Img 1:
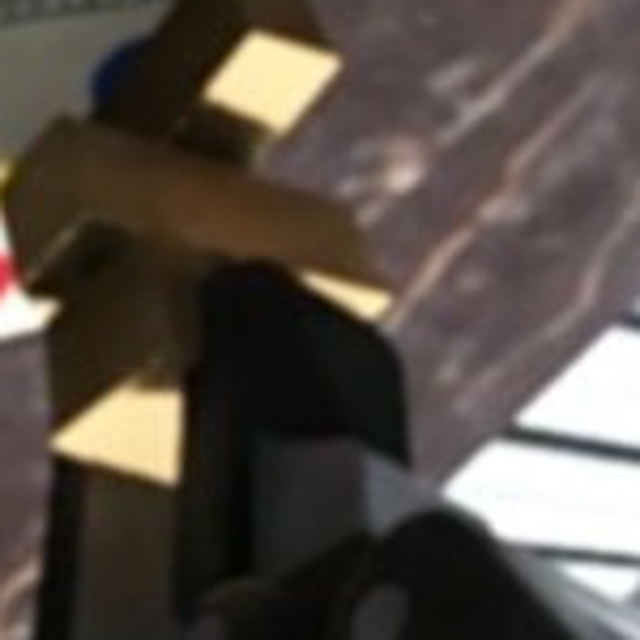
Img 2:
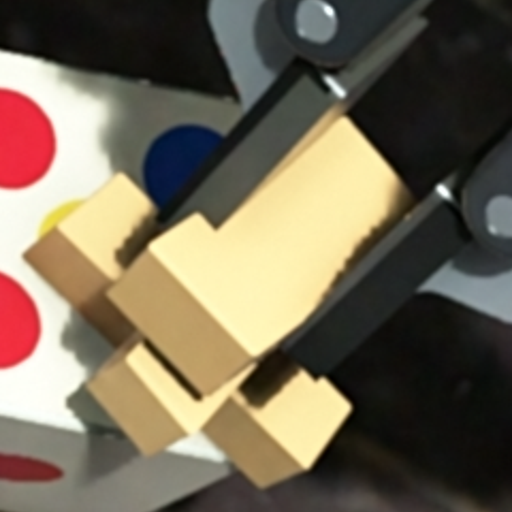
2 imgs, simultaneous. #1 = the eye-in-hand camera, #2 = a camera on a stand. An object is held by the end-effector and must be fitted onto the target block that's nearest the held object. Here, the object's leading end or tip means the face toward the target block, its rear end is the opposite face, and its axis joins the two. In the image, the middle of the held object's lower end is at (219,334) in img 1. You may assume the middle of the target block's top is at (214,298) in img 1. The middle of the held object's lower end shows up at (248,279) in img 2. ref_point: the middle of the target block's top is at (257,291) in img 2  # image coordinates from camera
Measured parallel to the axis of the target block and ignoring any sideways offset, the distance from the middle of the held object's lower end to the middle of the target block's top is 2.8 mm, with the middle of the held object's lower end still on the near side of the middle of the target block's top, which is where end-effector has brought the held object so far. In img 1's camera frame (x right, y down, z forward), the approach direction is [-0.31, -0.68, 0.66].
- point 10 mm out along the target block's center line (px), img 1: (241,374)
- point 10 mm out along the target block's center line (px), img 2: (291,269)
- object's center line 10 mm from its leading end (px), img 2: (281,247)
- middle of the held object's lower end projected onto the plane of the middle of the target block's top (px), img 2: (239,285)
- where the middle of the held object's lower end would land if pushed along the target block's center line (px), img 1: (212,314)

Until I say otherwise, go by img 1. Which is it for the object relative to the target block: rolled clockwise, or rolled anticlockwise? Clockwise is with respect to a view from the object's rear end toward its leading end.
clockwise

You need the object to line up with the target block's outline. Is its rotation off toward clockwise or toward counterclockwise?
It's off toward clockwise.

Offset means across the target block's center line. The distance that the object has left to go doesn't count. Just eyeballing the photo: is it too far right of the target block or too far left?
It's too far left.

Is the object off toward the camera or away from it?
away

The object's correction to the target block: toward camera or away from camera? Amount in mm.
Toward camera, 2.5 mm.

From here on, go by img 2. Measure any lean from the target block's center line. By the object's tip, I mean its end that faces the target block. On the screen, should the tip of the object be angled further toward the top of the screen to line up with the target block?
Yes

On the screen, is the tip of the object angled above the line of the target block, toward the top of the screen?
No
